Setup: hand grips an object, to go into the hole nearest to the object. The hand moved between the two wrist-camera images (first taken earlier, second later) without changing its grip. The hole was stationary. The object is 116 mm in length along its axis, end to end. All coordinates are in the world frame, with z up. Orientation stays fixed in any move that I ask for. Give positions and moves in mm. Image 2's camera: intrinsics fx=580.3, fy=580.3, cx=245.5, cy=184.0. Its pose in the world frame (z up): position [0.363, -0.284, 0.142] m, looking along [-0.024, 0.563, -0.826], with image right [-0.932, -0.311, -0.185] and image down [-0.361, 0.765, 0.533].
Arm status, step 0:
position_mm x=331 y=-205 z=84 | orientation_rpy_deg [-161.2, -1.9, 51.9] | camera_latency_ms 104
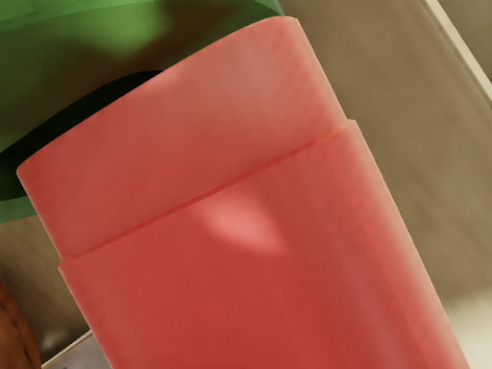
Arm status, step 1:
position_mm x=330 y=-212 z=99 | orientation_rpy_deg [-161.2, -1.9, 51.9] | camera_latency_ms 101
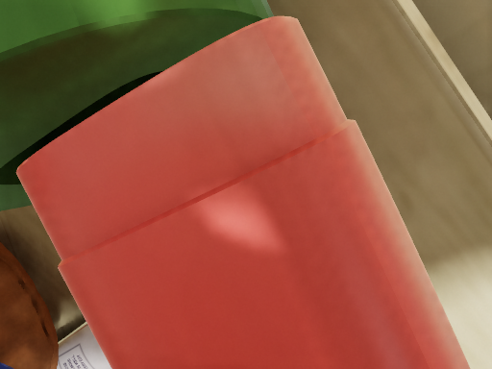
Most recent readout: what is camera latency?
101 ms
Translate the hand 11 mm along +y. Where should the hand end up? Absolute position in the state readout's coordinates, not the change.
x=330 y=-201 z=99
